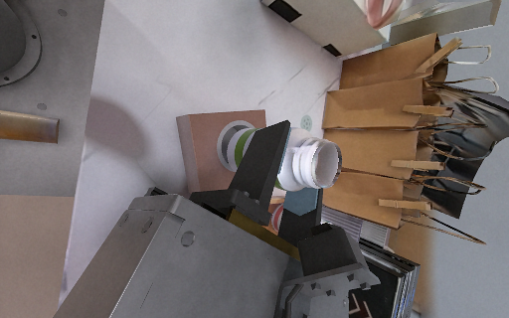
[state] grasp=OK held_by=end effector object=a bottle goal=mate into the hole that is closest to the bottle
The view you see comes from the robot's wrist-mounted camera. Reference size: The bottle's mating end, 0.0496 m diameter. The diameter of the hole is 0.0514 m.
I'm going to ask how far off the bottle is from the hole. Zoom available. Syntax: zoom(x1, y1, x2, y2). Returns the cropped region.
zoom(160, 20, 380, 240)
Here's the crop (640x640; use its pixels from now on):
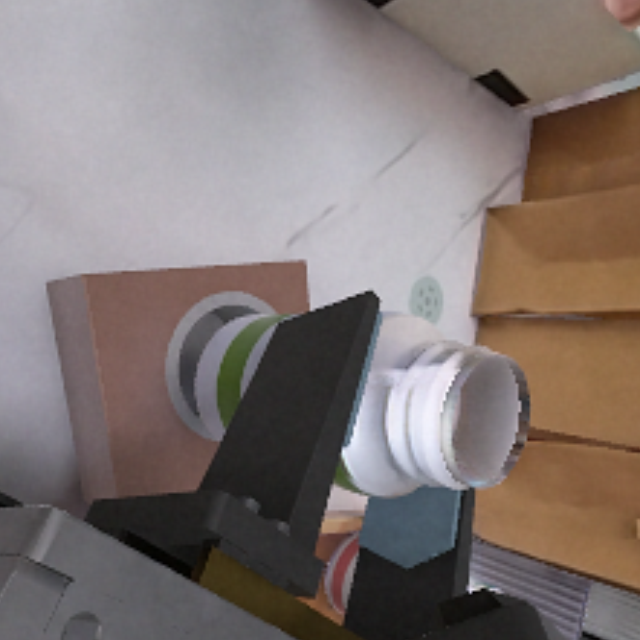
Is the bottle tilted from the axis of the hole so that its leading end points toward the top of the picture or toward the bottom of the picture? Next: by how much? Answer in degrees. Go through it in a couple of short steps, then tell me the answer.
Leading end at [251, 383]
50 mm back along its center line: [347, 398]
If it were straight, that would be at [348, 397]
The difference has a component of 0.9 px toward the bottom of the picture
At about 3.44 px/mm, that's 0.9 / 3.44 = 0.3 mm
Its tail end leans asin(0.3 / 50) = 0° that way
=> 0°
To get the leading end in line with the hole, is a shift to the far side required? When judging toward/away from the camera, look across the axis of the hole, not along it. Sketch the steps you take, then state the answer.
Leading end at [251, 383], hole at [235, 368]
Gap along the axis ≈ 25.5 mm
Pushed straight in, it lands at [215, 377]
Its miss has a component of 18.1 px to the near side
Scale that way ≈ 2.11 px/mm
Offset = 18.1 / 2.11 = 8.6 mm
=> yes
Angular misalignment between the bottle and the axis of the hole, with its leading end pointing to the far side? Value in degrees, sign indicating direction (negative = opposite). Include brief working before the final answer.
If it were straight, the bottle would be seen about 35° from end-on
It's seen about 34° from end-on
Its tail end leans 35 - 34 = 1° to the near side, so its leading end points to the far side
=> 1
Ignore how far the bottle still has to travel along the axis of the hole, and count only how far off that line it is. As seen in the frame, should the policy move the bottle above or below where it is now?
Above
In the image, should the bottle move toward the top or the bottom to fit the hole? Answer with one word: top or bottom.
top
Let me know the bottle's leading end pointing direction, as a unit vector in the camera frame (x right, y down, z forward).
[-0.59, -0.12, 0.80]
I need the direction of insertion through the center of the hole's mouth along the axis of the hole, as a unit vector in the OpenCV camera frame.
[-0.60, -0.12, 0.79]
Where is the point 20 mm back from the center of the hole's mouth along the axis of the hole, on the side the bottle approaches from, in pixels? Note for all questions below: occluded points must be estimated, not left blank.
[263, 371]
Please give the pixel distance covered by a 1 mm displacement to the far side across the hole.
2.1
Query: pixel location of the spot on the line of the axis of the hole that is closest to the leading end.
[272, 372]
